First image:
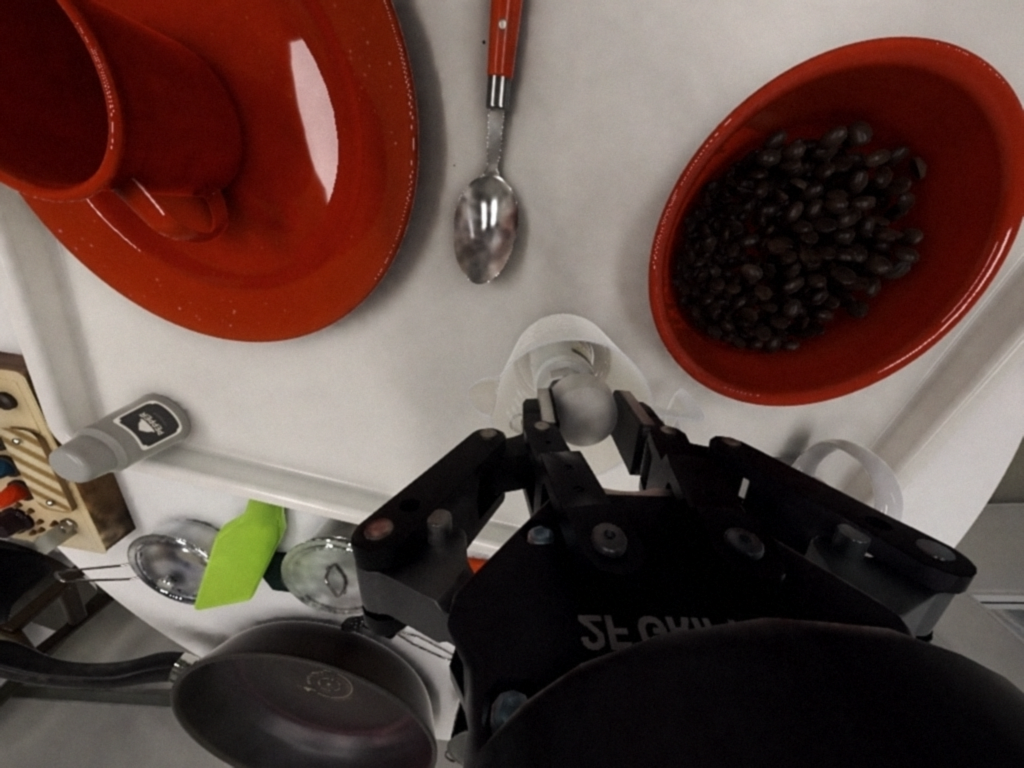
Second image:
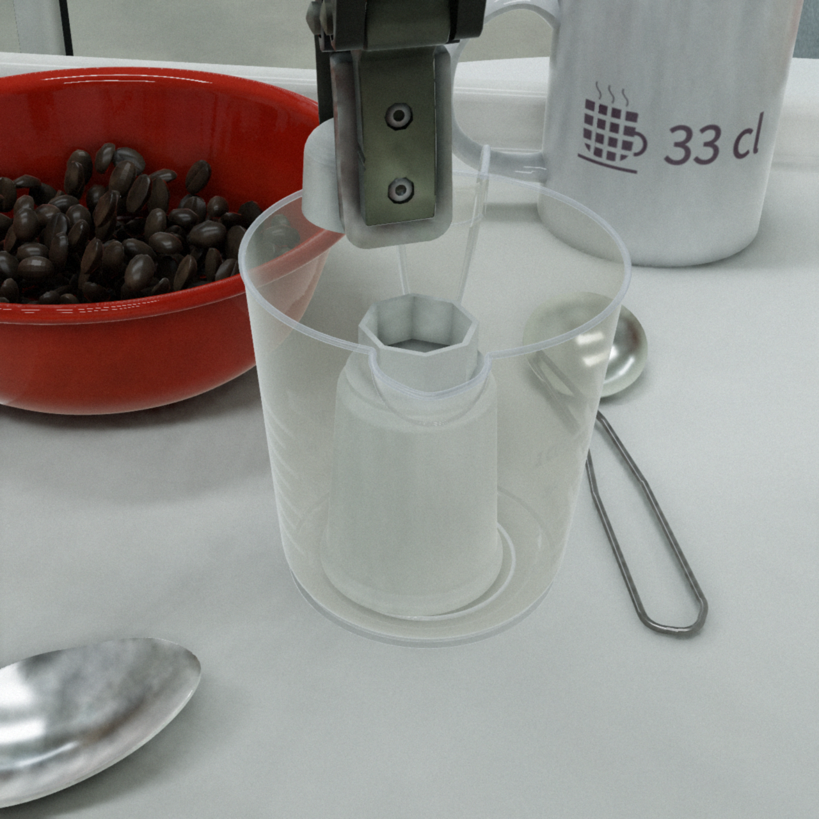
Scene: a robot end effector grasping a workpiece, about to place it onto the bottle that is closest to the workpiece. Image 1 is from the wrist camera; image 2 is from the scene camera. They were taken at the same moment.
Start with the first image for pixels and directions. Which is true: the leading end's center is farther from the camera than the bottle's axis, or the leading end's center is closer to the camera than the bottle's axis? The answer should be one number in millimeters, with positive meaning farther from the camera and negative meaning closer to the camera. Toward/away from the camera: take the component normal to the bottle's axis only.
-7.3
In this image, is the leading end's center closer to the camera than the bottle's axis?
Yes
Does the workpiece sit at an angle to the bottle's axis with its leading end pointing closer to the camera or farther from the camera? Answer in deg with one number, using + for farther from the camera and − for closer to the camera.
3
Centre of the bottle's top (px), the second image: x=419, y=323
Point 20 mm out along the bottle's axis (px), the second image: x=421, y=242
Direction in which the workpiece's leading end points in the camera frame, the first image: [0.01, -0.35, 0.94]
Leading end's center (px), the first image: x=579, y=405
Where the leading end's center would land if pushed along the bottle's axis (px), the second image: x=377, y=316
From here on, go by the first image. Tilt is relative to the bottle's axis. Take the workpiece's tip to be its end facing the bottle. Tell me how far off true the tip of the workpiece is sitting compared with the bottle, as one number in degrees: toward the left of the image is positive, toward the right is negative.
4°
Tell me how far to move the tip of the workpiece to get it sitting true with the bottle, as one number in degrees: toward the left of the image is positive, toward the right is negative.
-4°
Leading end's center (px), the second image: x=379, y=202
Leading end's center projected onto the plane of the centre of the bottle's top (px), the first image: x=574, y=382
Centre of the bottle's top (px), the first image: x=565, y=395
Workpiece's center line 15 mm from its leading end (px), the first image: x=585, y=419
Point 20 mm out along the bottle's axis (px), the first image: x=568, y=413
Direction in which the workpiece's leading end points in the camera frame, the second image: [0.05, 0.85, 0.53]
